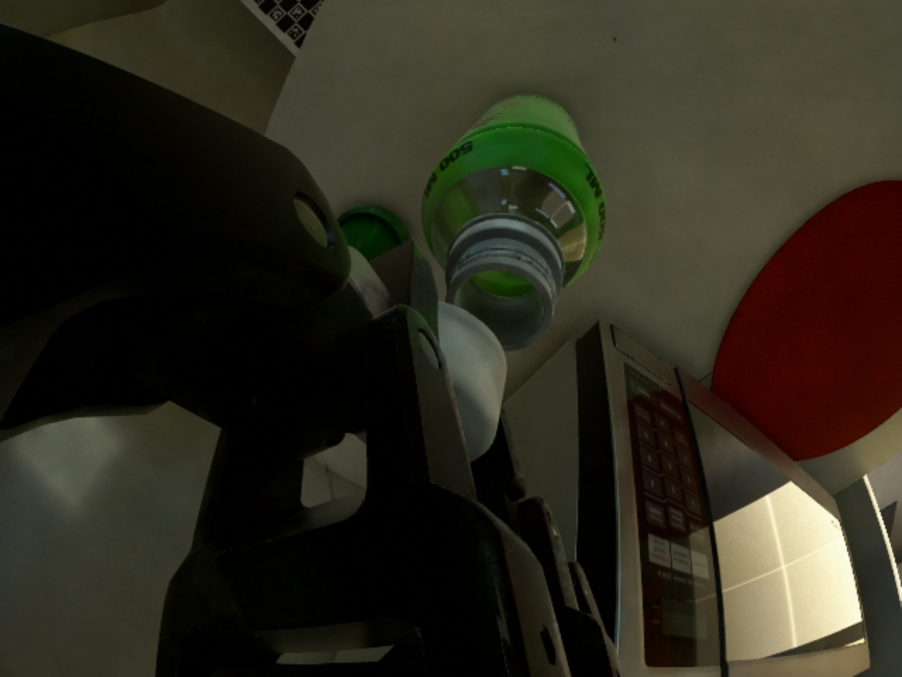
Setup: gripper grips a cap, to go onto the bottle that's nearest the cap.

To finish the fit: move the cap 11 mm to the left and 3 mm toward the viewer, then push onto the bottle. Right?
Not yet. That move goes the wrong way. Shift the cap 11 mm to the right and 3 mm toward the viewer. Then guide it straight on.
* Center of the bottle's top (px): (498, 310)
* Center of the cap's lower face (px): (433, 358)
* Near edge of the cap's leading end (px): (445, 299)
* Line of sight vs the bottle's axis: 35 degrees
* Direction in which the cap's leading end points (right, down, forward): [0.21, -0.63, 0.75]
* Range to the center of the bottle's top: 9.4 cm
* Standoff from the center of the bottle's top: 18 mm
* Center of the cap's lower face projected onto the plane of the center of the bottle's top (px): (451, 308)
